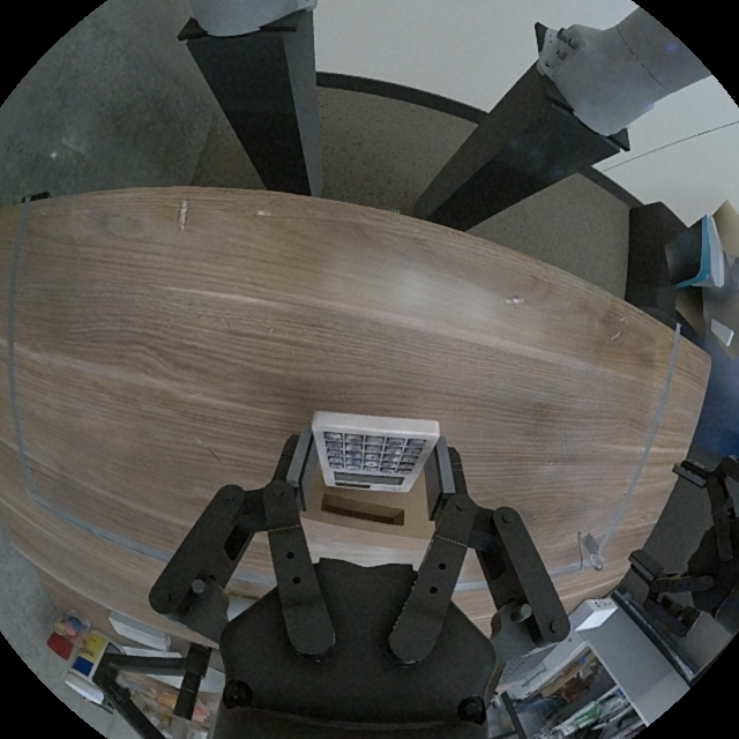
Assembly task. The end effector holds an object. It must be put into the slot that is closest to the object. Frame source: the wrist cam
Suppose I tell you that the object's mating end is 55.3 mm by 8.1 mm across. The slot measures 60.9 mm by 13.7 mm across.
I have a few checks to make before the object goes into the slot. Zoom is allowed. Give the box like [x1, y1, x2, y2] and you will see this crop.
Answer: [260, 340, 530, 610]
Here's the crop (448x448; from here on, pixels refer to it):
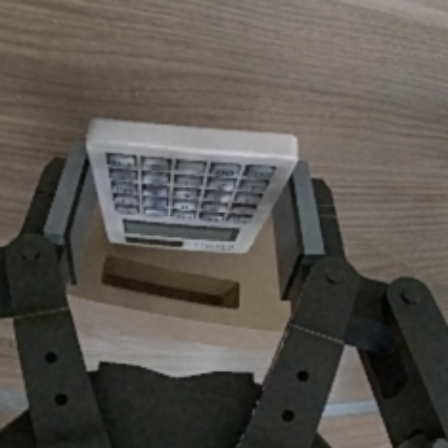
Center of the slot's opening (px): [173, 284]
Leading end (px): [178, 240]
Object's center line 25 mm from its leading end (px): [181, 220]
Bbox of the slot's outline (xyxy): [100, 254, 240, 310]
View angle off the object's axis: 17°
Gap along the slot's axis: 20 mm
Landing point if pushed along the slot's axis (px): [164, 258]
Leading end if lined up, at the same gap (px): [188, 268]
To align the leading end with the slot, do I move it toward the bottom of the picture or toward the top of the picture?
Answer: Down
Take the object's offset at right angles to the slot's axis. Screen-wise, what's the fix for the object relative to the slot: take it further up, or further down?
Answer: Take it further down on the screen.
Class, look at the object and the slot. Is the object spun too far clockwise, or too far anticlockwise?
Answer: anticlockwise
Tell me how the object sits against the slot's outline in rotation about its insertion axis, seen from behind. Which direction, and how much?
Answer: Counterclockwise, 2 degrees
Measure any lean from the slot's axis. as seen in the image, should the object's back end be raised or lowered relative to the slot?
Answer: it should be raised.
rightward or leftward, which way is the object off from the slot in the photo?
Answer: leftward
